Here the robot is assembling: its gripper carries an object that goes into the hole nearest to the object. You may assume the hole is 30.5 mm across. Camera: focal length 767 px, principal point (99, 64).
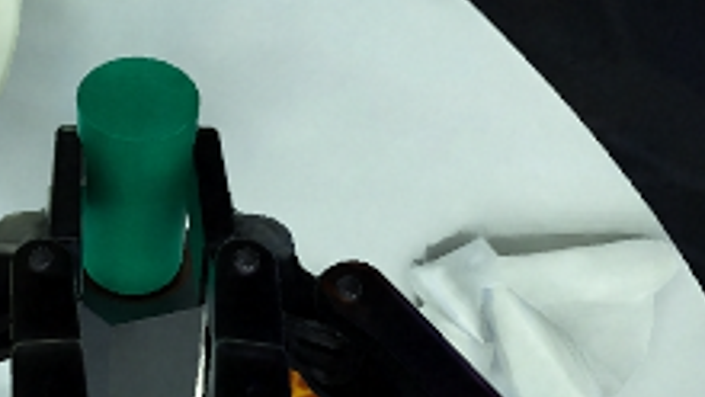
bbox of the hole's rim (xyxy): [78, 223, 186, 300]
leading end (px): (131, 251)
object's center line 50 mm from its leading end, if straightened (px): (138, 98)
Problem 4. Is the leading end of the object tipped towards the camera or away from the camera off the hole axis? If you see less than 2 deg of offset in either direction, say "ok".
away
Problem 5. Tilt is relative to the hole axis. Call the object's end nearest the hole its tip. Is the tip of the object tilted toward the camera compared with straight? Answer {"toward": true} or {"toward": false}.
{"toward": false}
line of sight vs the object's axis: 36 deg
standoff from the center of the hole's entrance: 3.6 mm
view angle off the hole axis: 47 deg
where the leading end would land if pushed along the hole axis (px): (131, 261)
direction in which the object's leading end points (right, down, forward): [0.00, 0.76, 0.65]
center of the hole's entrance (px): (132, 259)
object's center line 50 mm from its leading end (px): (137, 124)
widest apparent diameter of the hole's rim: 108 px
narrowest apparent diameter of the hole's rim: 76 px
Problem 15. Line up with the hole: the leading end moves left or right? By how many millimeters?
right, 0.3 mm
